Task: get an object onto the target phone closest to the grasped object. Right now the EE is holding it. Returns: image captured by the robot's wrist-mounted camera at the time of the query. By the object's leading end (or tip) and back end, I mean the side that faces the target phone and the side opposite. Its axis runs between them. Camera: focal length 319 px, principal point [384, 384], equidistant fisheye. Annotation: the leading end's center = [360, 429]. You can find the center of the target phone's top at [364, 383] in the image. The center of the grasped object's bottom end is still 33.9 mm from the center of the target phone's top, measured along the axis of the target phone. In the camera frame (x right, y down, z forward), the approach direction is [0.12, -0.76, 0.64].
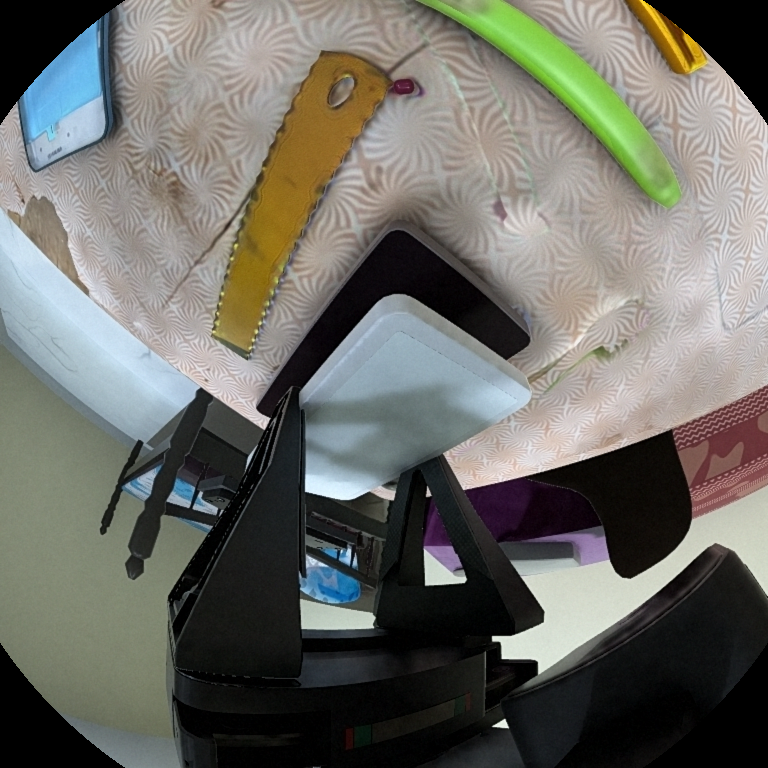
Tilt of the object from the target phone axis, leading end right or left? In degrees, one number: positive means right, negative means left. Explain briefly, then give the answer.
Leading end at [360, 429]
10 mm back along its center line: [360, 454]
If it were straight, that would be at [356, 453]
The difference has a component of 4.3 px right
At about 2.87 px/mm, that's 4.3 / 2.87 = 1.5 mm
Its back end leans asin(1.5 / 10) = 9° that way, so its leading end points left
=> -9

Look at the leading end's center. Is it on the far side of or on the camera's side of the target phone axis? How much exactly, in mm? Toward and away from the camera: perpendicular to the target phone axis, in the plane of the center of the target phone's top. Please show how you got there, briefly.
Leading end at [360, 429], target phone at [364, 383]
Gap along the axis ≈ 33.9 mm
Pushed straight on, it lands at [373, 362]
Its miss has a component of 21.8 px towards the camera
Scale that way ≈ 1.46 px/mm
Offset = 21.8 / 1.46 = 14.9 mm
=> 14.9 mm to the camera's side

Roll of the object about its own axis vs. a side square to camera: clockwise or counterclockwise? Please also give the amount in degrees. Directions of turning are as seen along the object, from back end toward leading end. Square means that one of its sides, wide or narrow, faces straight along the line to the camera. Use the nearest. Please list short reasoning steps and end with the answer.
Across its leading end, its midline runs from [288, 403] to [418, 449]
Square to the camera, that would run from [284, 427] to [437, 430]
So it's rolled about 33° clockwise
=> 33 deg clockwise
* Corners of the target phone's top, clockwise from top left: [394, 219], [538, 342], [352, 456], [252, 410]
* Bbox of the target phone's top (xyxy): [252, 219, 538, 456]
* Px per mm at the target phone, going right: 2.1
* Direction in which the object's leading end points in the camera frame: [-0.03, -0.78, 0.63]
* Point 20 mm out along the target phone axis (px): [357, 418]
